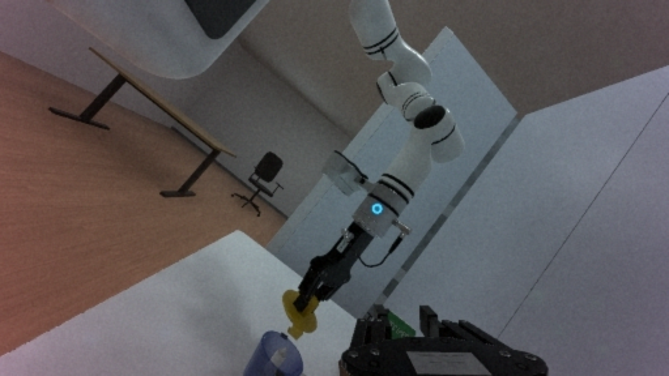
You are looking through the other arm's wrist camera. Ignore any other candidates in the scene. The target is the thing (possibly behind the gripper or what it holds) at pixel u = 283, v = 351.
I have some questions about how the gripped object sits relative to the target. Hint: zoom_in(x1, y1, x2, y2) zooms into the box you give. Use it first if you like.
zoom_in(180, 236, 320, 376)
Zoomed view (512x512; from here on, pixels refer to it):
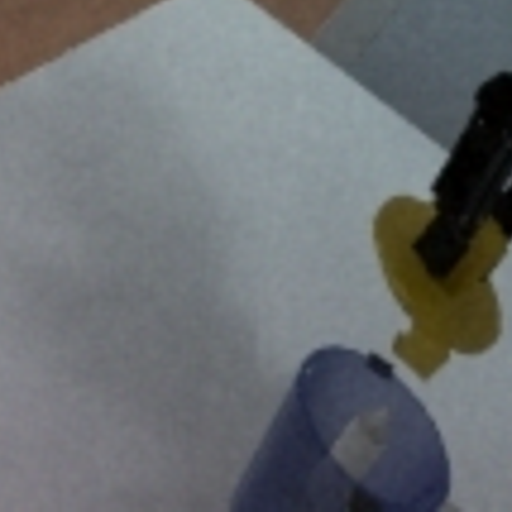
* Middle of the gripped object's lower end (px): (420, 287)
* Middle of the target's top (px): (376, 423)
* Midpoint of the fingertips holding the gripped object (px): (447, 265)
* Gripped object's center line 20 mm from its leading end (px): (456, 254)
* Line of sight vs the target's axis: 61°
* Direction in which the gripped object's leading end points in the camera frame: [-0.73, 0.69, 0.05]
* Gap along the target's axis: 28.5 mm
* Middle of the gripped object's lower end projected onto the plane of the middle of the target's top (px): (374, 346)
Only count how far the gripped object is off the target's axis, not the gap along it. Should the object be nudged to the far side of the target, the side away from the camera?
No
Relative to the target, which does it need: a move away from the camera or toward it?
toward
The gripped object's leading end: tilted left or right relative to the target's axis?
Left
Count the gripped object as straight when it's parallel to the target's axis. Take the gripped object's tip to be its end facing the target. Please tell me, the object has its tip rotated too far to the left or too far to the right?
Too far to the left.
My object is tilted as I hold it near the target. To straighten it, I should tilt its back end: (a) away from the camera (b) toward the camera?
a
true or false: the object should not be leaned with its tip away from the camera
true
